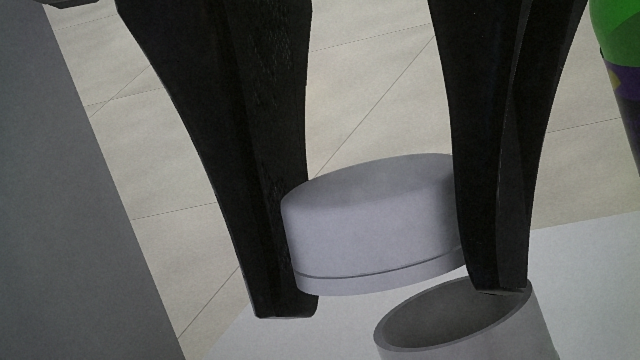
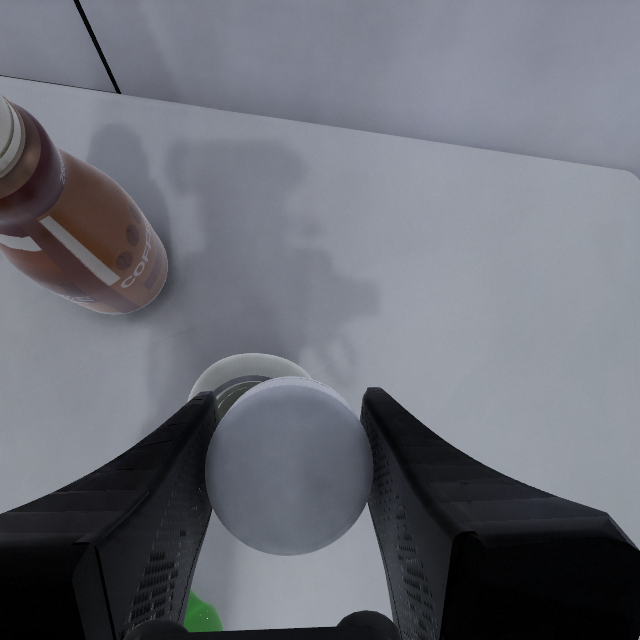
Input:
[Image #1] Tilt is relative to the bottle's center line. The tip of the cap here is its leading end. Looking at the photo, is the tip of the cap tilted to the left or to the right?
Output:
To the left.
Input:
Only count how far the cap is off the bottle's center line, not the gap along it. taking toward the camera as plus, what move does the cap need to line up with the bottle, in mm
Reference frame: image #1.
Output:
+7 mm
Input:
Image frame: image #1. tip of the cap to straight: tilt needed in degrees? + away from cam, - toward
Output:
+5°
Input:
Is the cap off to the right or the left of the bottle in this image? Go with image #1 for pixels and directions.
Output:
The left
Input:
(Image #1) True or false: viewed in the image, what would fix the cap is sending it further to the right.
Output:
True
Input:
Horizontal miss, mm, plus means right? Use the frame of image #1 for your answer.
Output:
-8 mm
